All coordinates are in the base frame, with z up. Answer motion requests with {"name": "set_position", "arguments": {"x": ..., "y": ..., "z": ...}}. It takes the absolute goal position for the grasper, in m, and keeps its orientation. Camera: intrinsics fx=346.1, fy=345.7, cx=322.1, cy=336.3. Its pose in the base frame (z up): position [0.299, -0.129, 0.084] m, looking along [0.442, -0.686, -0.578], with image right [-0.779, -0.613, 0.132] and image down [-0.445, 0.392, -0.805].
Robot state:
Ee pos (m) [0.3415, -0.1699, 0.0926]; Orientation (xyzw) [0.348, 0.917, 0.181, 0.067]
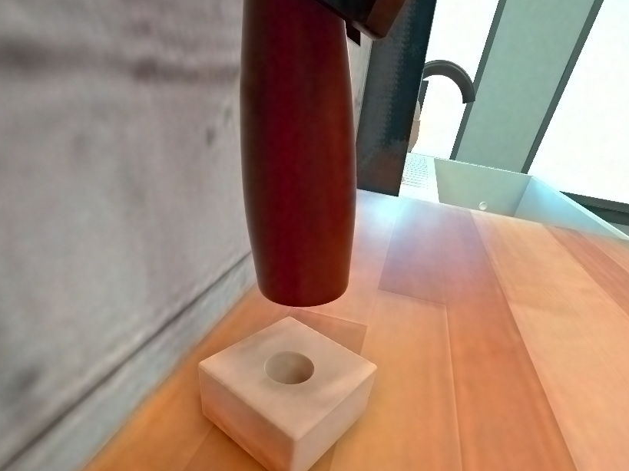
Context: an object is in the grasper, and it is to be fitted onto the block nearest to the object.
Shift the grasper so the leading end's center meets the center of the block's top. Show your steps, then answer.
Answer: Now at [0.3415, -0.1699, 0.0926]
Move by [0.0007, 0.0001, -0.0205]
x: 0.3415 + 0.0007 = 0.3422
y: -0.1699 + 0.0001 = -0.1698
z: 0.0926 - 0.0205 = 0.0721
=> {"name": "set_position", "arguments": {"x": 0.3422, "y": -0.1698, "z": 0.0721}}
